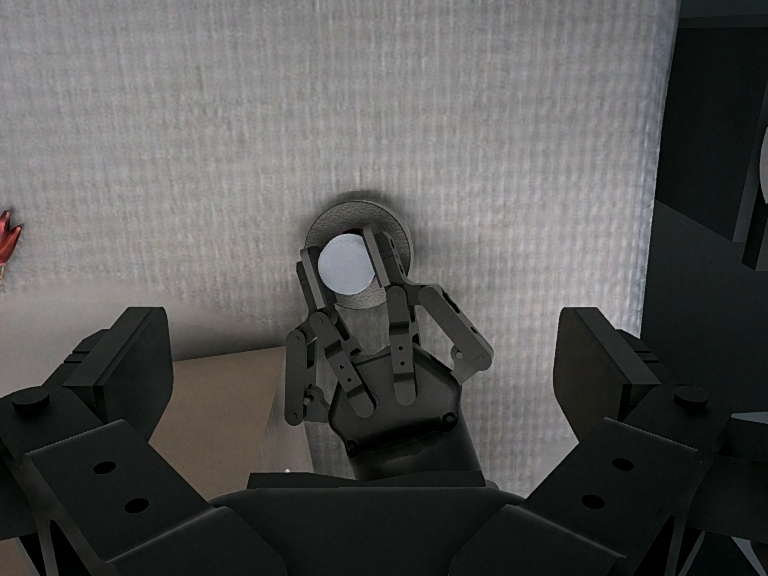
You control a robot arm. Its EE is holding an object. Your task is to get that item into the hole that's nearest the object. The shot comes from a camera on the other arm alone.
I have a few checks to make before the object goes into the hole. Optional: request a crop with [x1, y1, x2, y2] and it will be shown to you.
[310, 210, 410, 310]
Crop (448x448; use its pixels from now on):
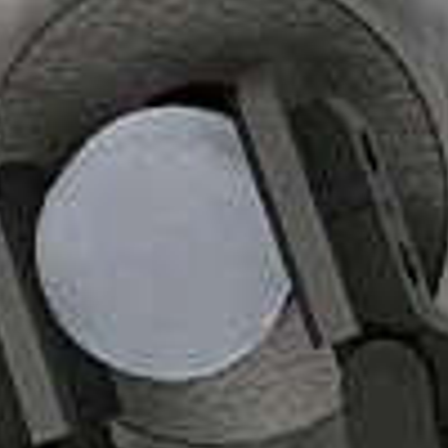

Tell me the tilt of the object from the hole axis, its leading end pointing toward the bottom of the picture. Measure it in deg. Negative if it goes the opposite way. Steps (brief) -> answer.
Leading end at [182, 224]
10 mm back along its center line: [169, 246]
If it were straight, that would be at [164, 233]
The difference has a component of 12.3 px toward the bottom of the picture
At about 7.31 px/mm, that's 12.3 / 7.31 = 1.7 mm
Its tail end leans asin(1.7 / 10) = 10° that way, so its leading end points toward the top of the picture
Answer: -10

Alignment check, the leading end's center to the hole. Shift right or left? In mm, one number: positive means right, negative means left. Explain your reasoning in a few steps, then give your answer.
Leading end at [182, 224], hole at [207, 207]
Gap along the axis ≈ 14.2 mm
Pushed straight in, it lands at [205, 212]
Its miss has a component of 2.2 px left
Scale that way ≈ 6.8 px/mm
Offset = 2.2 / 6.8 = 0.3 mm
Answer: 0.3

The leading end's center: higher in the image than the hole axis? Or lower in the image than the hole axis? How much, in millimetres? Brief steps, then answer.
Leading end at [182, 224], hole at [207, 207]
Gap along the axis ≈ 14.2 mm
Pushed straight in, it lands at [205, 212]
Its miss has a component of 5.0 px toward the bottom of the picture
Scale that way ≈ 6.93 px/mm
Offset = 5.0 / 6.93 = 0.7 mm
Answer: 0.7 mm lower

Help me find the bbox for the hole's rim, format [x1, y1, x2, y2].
[87, 82, 329, 329]

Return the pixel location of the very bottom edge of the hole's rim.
[208, 330]

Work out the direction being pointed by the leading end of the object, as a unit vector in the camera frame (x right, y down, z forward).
[0.13, -0.33, 0.93]
